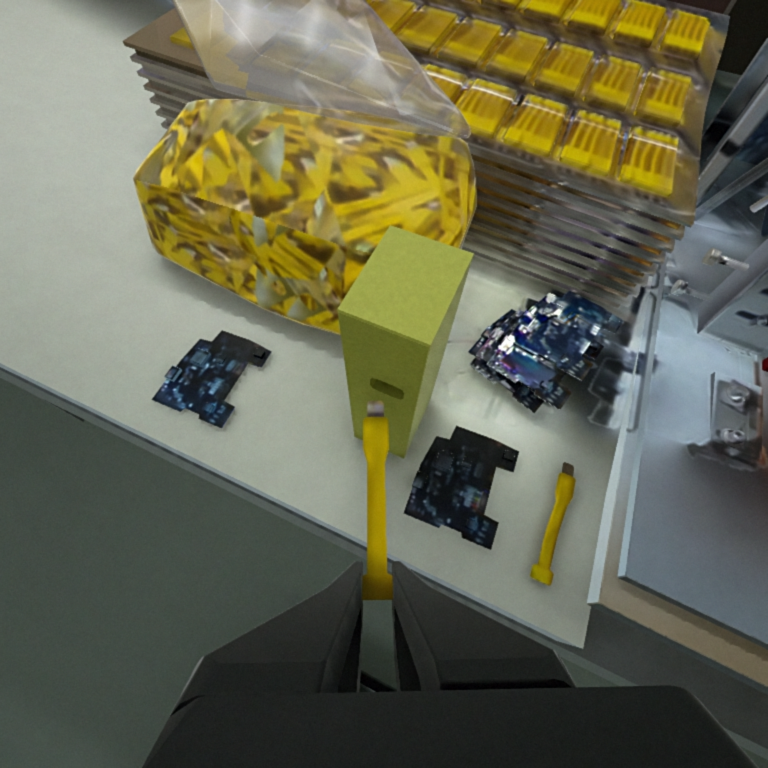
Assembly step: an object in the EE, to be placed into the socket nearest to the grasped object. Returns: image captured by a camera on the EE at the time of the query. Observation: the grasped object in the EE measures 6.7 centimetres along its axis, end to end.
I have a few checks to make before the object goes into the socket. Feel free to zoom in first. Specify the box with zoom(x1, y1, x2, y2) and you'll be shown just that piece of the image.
zoom(270, 300, 460, 490)
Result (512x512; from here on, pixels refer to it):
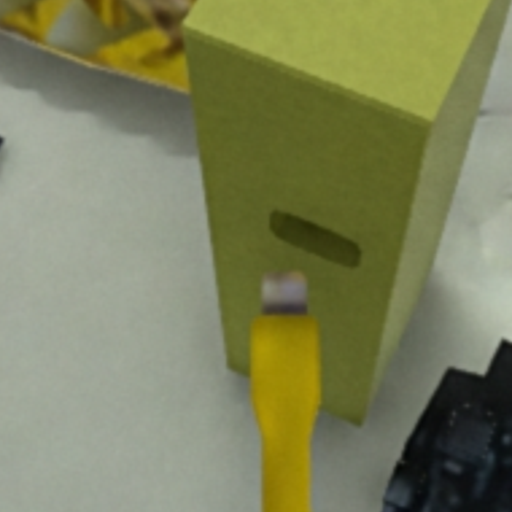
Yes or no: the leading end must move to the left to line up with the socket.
no
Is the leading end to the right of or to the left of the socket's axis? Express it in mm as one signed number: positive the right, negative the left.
-1.7
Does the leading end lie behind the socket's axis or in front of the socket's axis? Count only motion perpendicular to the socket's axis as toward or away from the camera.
in front
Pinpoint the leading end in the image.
[284, 273]
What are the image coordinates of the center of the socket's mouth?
[314, 239]
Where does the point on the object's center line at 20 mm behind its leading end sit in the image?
[285, 410]
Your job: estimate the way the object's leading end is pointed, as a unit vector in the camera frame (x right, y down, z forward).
[-0.02, -0.89, 0.45]
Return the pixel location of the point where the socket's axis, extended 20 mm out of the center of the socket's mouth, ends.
[258, 352]
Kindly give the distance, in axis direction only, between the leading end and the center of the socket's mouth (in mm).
10.1
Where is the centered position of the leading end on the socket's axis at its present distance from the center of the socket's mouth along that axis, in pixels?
[286, 295]
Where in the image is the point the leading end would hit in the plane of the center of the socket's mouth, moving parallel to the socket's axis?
[313, 216]
